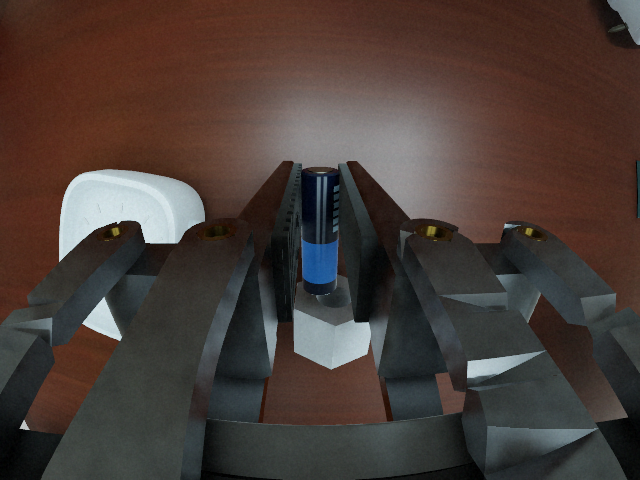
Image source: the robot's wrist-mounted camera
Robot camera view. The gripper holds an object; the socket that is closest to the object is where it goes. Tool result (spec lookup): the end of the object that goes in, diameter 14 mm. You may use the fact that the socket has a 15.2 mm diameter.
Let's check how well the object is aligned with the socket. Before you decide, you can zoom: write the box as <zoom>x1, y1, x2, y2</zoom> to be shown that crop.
<zoom>230, 180, 390, 340</zoom>
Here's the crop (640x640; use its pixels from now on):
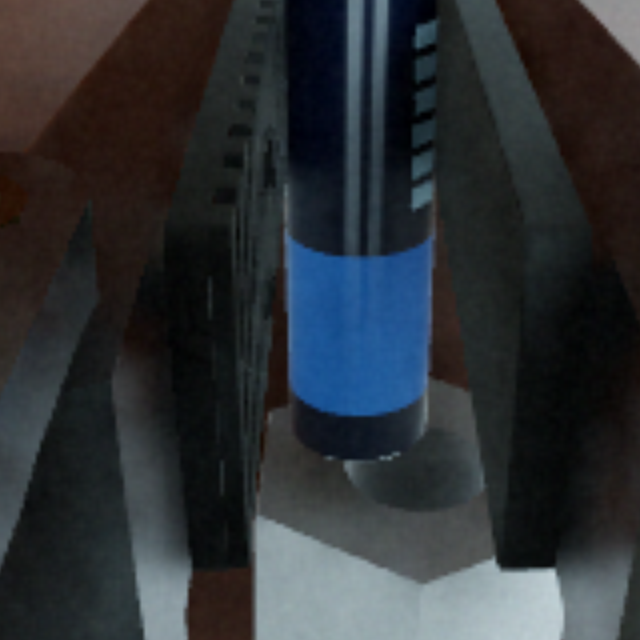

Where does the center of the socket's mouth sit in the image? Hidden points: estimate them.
(417, 466)

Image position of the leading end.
(358, 437)

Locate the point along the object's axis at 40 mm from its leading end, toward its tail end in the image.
(360, 67)

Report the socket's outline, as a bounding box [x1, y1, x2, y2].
[346, 425, 488, 511]

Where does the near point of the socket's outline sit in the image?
(415, 511)

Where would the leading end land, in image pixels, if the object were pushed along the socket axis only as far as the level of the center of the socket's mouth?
(356, 463)

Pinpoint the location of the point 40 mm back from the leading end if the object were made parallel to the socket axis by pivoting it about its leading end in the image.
(377, 70)

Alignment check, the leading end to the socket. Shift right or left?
right

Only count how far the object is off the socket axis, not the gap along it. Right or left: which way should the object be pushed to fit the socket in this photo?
It should be pushed to the right.
